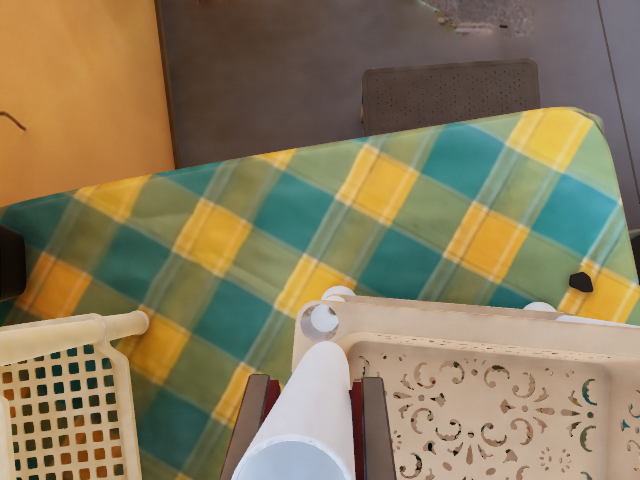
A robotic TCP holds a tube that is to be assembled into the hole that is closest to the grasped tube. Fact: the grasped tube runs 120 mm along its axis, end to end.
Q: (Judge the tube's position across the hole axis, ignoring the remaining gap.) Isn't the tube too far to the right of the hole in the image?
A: Yes
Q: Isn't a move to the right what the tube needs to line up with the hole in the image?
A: No
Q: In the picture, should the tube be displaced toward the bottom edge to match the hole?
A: No
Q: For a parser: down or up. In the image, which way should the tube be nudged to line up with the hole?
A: up
